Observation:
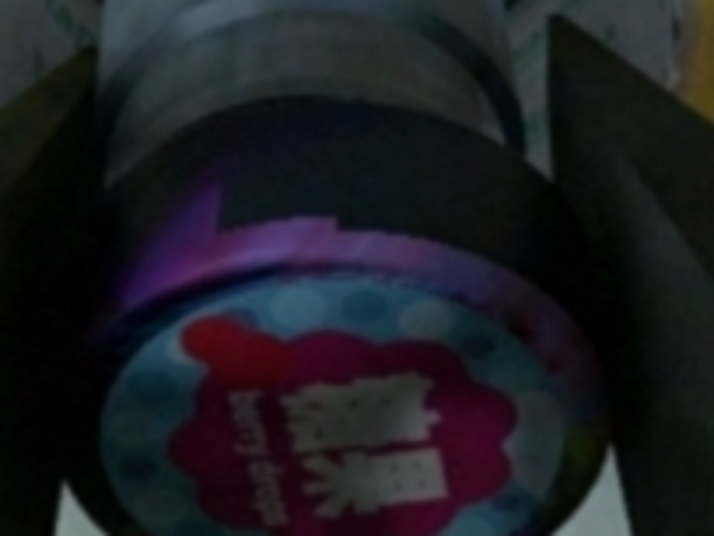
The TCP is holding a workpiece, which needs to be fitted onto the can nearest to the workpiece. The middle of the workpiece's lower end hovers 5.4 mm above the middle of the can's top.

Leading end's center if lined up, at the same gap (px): [309, 300]
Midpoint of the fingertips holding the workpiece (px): [324, 55]

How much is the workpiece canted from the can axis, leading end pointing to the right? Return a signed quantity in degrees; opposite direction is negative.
1
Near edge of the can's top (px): [303, 92]
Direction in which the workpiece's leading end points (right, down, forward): [-0.01, -0.58, 0.82]

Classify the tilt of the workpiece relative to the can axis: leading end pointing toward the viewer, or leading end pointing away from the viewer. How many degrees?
Toward, 2 deg

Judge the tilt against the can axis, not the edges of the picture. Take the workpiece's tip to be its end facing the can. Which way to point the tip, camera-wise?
Away from the camera.
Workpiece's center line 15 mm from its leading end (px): [332, 425]
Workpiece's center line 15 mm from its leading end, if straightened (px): [334, 421]
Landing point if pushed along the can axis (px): [328, 260]
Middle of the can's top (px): [308, 261]
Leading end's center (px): [330, 300]
